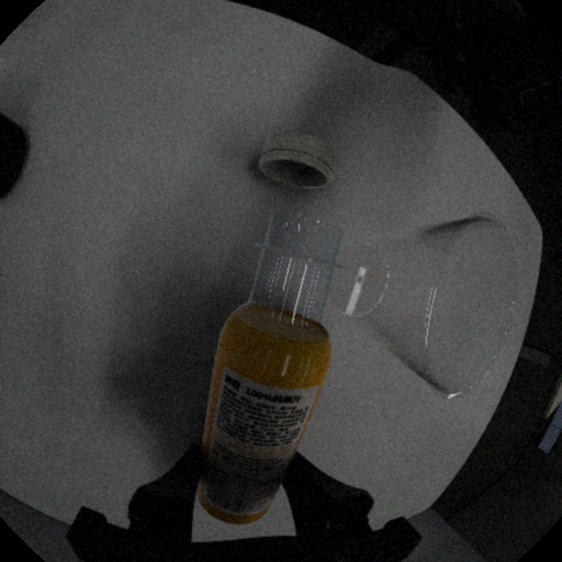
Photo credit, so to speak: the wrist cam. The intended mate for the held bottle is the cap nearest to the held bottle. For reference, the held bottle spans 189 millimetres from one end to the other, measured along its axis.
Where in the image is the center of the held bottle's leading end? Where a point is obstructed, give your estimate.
x=308, y=222

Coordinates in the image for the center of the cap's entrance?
x=294, y=174

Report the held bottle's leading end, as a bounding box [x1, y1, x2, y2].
[272, 212, 344, 232]

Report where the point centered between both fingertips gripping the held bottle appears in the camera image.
x=242, y=459

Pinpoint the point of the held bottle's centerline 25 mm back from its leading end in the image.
x=293, y=278

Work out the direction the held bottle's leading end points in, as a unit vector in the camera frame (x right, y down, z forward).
[0.24, -0.96, -0.14]

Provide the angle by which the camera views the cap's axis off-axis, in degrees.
69

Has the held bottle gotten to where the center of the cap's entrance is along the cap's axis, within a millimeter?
No

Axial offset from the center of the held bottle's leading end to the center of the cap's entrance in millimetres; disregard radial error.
26.7 mm

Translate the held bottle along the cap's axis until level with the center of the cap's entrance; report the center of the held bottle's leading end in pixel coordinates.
x=320, y=167

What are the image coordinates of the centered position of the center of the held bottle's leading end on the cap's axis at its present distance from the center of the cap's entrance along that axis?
x=282, y=222

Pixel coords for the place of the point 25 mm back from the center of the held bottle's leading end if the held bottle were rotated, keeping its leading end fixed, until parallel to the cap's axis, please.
x=294, y=278

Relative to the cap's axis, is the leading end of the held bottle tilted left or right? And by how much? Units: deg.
1° right

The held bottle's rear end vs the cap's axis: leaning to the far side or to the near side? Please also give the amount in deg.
4° to the far side

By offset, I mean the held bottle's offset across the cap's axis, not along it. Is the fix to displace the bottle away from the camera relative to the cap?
Yes

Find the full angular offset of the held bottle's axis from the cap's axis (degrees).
4
